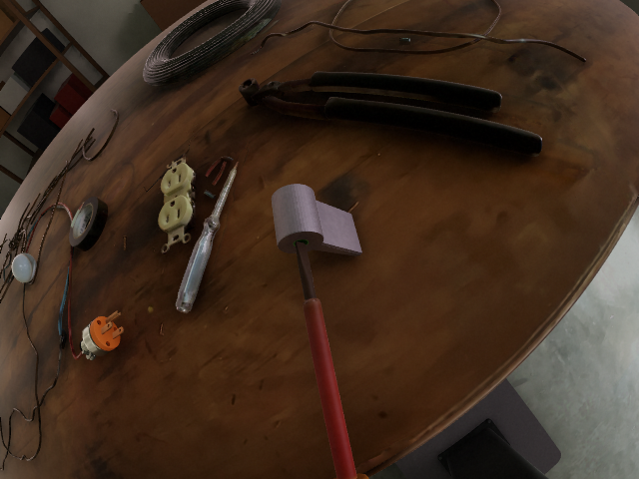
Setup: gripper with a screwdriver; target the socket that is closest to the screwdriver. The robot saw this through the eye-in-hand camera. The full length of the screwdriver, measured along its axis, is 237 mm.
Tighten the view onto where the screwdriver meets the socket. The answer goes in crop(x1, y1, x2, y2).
crop(240, 190, 340, 290)
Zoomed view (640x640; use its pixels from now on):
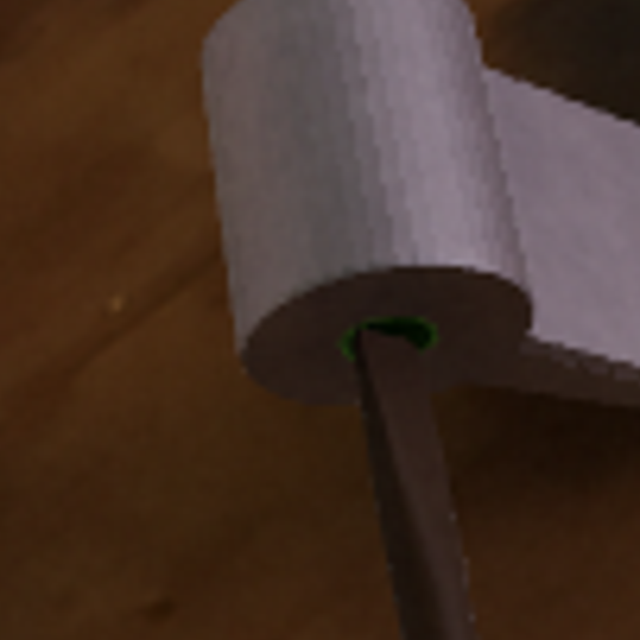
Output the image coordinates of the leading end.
(383, 337)
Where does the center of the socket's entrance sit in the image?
(389, 340)
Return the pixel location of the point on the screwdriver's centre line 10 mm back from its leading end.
(404, 449)
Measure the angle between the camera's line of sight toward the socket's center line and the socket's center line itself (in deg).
63
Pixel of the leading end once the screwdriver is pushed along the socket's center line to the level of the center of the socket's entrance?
(381, 324)
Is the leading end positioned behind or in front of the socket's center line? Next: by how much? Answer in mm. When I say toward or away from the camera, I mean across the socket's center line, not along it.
2.9 mm in front
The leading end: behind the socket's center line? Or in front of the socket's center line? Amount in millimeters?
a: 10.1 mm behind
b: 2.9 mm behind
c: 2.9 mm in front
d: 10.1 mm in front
c
